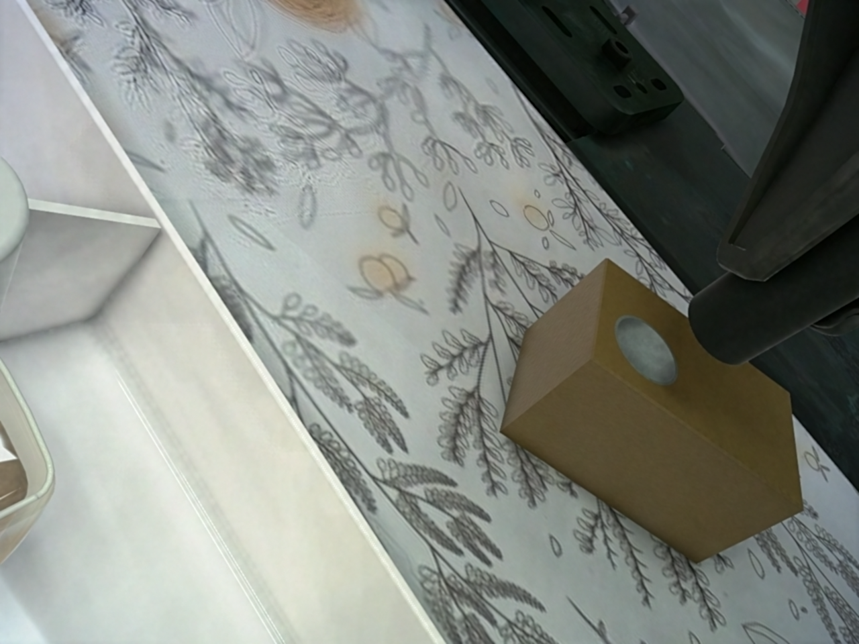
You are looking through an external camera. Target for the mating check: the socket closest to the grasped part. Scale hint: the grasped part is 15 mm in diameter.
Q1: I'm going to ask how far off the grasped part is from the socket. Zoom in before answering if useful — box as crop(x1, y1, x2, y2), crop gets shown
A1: crop(499, 100, 859, 460)
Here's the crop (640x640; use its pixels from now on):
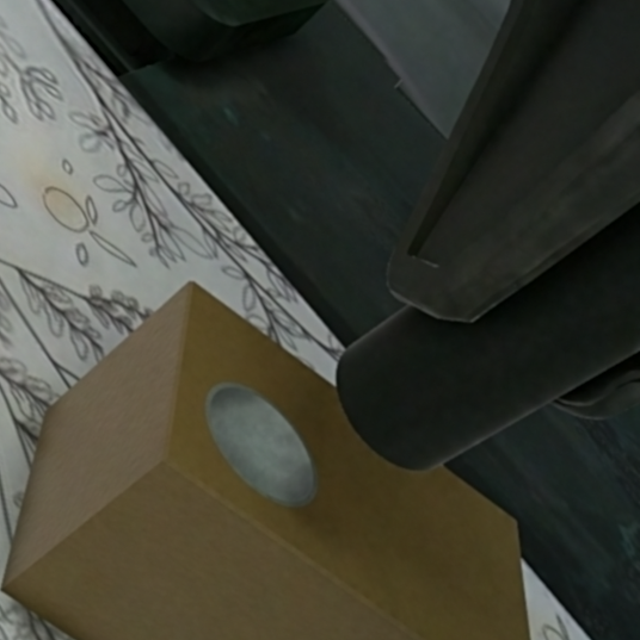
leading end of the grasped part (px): (392, 406)
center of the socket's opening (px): (262, 443)
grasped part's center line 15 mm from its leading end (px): (503, 334)
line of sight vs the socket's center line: 60°
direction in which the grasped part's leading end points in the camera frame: [-0.43, 0.46, 0.78]
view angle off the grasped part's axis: 53°
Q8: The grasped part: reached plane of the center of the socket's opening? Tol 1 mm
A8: no
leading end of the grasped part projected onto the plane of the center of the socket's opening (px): (264, 499)
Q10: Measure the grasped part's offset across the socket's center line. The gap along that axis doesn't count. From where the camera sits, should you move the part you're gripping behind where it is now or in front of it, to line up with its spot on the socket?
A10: Behind
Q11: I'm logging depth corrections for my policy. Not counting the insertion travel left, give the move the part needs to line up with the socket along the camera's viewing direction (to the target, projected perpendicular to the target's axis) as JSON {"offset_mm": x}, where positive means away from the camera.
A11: {"offset_mm": 7}
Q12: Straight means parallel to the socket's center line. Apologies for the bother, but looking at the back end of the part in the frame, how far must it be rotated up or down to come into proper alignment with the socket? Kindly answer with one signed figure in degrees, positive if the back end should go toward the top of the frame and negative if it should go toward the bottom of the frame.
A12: +3°
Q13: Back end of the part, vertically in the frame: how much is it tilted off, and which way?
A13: 3°, down
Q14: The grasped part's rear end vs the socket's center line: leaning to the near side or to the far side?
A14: near side
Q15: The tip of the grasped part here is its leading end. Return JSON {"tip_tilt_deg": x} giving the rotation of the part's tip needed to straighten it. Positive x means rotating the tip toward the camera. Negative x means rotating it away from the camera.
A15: {"tip_tilt_deg": 12}
